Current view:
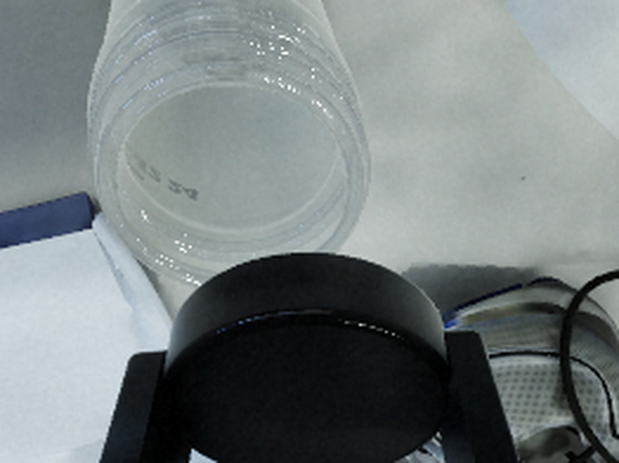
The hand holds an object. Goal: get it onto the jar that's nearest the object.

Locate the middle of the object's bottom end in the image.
(309, 355)
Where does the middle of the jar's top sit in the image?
(237, 201)
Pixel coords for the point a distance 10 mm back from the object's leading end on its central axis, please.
(310, 400)
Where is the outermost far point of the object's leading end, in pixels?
(315, 428)
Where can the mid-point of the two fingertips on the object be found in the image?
(310, 365)
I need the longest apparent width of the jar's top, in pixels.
273 px
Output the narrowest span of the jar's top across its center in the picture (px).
231 px
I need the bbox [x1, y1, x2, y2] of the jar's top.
[94, 65, 367, 296]
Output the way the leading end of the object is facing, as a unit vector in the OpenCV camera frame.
[-0.05, -0.79, 0.62]
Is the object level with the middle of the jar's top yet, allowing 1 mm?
No
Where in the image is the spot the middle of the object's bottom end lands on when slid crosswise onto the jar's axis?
(241, 255)
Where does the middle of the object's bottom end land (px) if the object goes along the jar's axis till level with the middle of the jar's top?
(301, 304)
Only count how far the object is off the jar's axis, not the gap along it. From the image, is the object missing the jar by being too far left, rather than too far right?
No
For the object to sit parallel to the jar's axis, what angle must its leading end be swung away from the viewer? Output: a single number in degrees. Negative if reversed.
-0.1
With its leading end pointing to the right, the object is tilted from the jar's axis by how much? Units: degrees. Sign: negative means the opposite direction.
6.7
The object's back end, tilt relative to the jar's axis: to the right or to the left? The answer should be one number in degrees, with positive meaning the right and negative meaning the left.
-6.7
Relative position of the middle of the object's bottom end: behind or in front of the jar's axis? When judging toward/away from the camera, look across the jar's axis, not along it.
Behind
